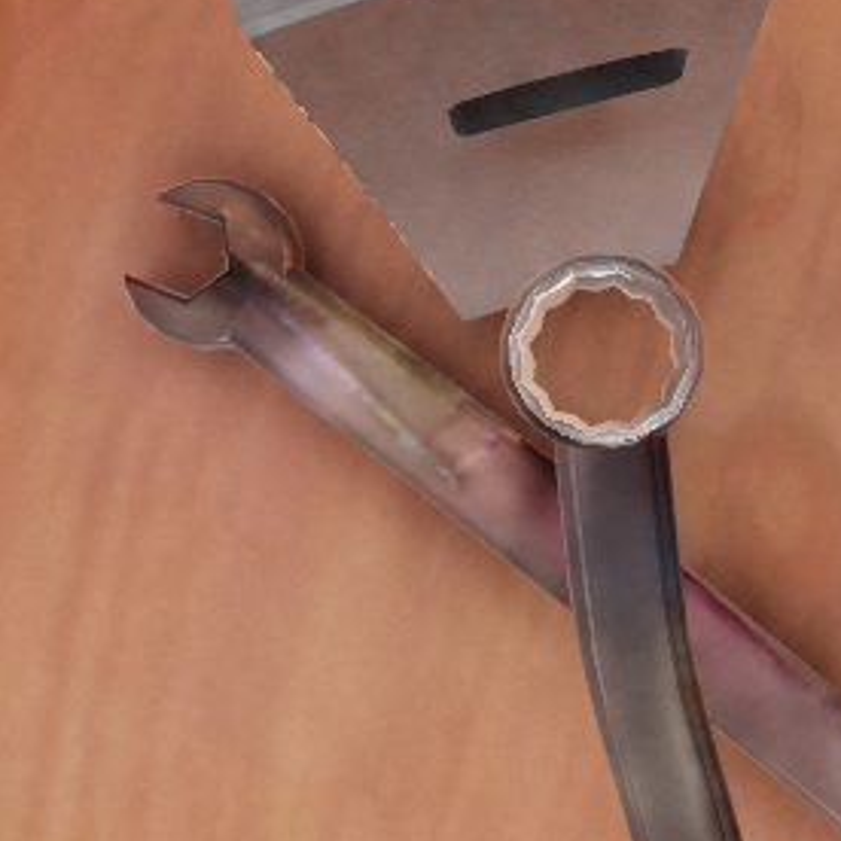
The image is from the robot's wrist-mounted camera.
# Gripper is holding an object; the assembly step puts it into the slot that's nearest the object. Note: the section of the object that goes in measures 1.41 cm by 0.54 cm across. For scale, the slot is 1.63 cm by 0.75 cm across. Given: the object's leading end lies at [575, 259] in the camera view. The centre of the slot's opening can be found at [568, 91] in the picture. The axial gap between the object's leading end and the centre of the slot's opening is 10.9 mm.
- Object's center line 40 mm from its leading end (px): [723, 794]
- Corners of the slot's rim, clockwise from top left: [444, 105], [689, 43], [681, 82], [457, 140]
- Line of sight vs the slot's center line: 70°
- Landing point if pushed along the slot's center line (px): [535, 122]

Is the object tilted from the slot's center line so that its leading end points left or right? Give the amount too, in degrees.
0°

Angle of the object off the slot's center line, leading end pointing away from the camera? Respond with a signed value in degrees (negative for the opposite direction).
0

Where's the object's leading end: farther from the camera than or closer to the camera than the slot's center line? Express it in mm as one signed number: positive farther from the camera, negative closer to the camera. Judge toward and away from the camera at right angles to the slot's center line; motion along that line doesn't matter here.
4.4

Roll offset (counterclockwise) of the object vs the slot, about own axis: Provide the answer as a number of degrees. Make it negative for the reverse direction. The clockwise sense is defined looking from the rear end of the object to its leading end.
0
